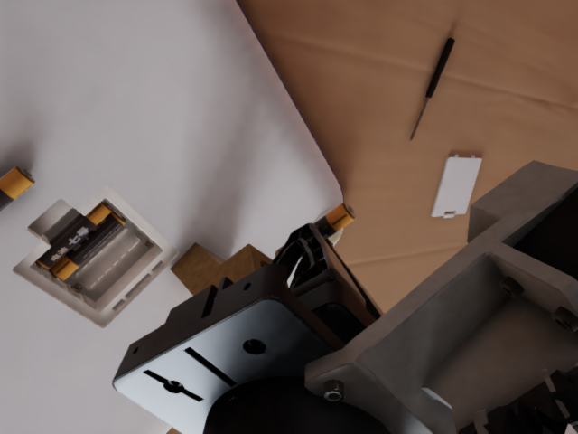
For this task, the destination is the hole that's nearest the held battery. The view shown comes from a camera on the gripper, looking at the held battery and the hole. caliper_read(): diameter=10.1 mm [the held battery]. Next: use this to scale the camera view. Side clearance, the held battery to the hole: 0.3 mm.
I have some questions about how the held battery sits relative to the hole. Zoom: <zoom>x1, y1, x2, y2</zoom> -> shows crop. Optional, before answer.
<zoom>230, 170, 360, 300</zoom>
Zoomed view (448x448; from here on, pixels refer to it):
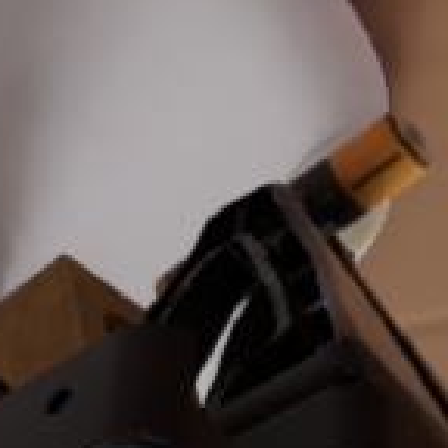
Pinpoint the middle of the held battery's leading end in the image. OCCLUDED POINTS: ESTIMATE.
(174, 308)
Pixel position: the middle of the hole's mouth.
(126, 341)
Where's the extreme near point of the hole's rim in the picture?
(115, 349)
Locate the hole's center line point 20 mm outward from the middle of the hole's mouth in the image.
(228, 268)
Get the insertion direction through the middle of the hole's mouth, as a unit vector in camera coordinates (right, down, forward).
[-0.76, 0.58, 0.29]
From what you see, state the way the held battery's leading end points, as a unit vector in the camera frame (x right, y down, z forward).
[-0.76, 0.57, 0.30]
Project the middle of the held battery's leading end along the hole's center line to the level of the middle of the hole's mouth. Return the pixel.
(121, 346)
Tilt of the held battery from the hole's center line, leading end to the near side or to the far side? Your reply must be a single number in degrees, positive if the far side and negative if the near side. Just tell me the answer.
0
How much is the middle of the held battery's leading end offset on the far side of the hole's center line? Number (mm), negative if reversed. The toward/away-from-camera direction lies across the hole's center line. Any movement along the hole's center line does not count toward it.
-2.9
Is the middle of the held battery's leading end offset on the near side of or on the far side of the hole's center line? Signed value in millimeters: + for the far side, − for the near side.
-2.9
